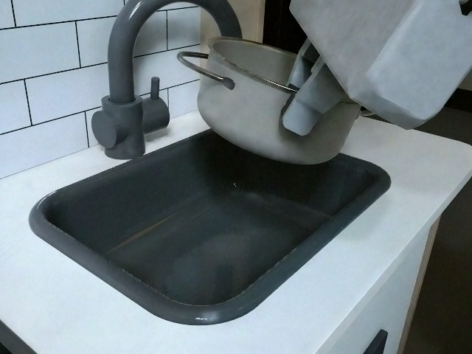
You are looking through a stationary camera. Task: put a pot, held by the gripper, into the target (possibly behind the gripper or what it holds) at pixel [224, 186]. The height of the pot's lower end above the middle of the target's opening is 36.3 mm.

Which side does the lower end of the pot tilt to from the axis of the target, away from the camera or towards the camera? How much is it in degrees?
towards, 1°

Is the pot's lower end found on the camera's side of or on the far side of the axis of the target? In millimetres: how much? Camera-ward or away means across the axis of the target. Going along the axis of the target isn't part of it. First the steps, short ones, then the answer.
Lower end at [265, 133], target at [224, 186]
Gap along the axis ≈ 36.3 mm
Pushed straight in, it lands at [262, 176]
Its miss has a component of 12.0 px away from the camera
Scale that way ≈ 0.61 px/mm
Offset = 12.0 / 0.61 = 19.7 mm
Answer: far side, 19.7 mm

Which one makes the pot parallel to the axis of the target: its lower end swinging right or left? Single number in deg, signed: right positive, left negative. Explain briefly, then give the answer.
Lower end at [265, 133]
50 mm back along its center line: [288, 70]
If it were straight, that would be at [269, 67]
The difference has a component of 18.7 px right
At about 1.42 px/mm, that's 18.7 / 1.42 = 13.2 mm
Its top leans asin(13.2 / 50) = 15° that way, so its lower end points left
Answer: 15

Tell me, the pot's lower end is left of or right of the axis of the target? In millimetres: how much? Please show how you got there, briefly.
Lower end at [265, 133], target at [224, 186]
Gap along the axis ≈ 36.3 mm
Pushed straight in, it lands at [262, 176]
Its miss has a component of 37.5 px right
Scale that way ≈ 1.3 px/mm
Offset = 37.5 / 1.3 = 28.8 mm
Answer: right, 28.8 mm

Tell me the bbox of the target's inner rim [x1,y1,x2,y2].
[22, 120, 390, 323]

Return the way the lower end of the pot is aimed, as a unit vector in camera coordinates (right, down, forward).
[-0.30, 0.85, 0.43]

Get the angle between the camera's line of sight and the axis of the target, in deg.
61°

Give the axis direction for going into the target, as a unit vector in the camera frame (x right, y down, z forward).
[-0.04, 0.89, 0.46]
